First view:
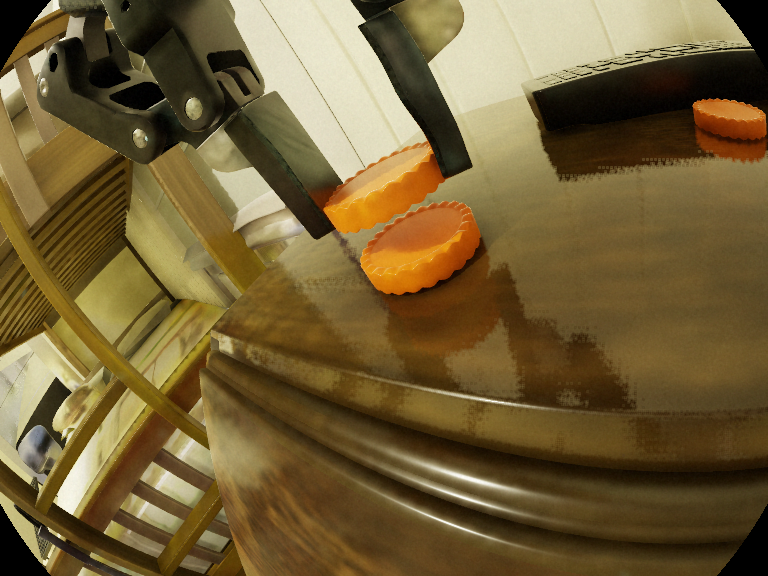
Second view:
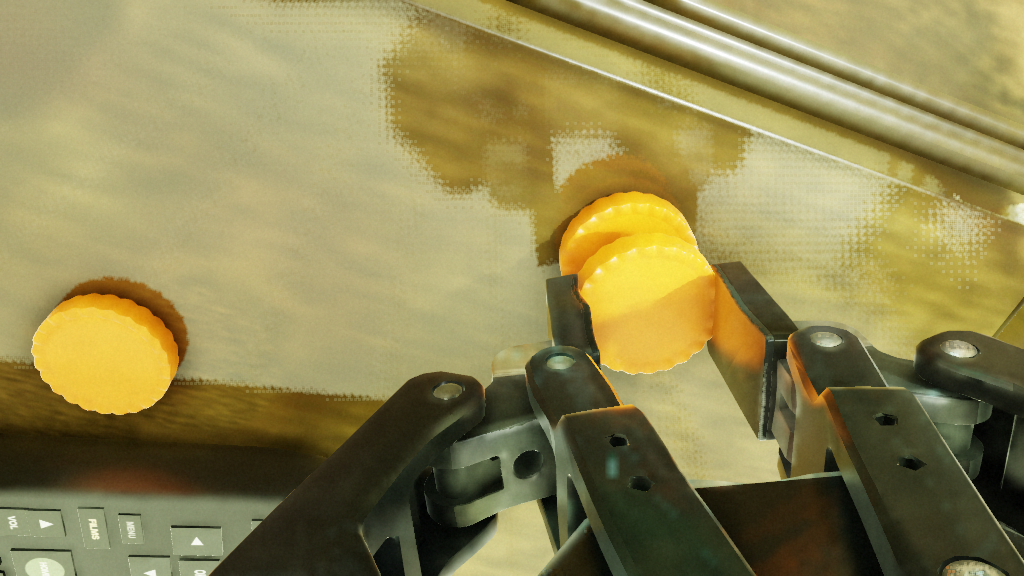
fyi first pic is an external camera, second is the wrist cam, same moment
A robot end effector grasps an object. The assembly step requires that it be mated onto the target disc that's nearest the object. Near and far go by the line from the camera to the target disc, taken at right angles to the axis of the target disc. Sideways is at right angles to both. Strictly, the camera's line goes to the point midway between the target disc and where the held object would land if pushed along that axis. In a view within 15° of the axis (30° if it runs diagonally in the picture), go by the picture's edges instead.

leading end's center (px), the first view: [391, 195]
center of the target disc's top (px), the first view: [413, 232]
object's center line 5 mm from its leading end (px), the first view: [381, 178]
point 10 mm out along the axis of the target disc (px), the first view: [395, 199]
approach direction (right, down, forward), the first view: [0.47, 0.72, 0.50]
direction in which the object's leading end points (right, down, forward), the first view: [0.49, 0.71, 0.51]
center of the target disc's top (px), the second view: [630, 266]
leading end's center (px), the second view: [642, 297]
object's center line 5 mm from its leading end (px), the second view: [646, 309]
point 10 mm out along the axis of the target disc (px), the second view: [638, 289]
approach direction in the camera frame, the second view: [-0.04, -0.51, 0.86]
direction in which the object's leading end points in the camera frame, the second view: [-0.05, -0.49, 0.87]
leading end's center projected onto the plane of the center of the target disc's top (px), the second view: [633, 272]
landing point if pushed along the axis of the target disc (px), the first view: [411, 230]
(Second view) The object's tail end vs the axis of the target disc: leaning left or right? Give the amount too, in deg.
right, 1.1°
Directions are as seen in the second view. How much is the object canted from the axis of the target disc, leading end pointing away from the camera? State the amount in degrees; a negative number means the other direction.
1.0
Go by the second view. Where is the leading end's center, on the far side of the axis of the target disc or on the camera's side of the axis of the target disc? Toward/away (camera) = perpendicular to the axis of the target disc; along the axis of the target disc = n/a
far side
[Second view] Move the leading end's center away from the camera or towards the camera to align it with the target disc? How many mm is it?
towards, 1.7 mm
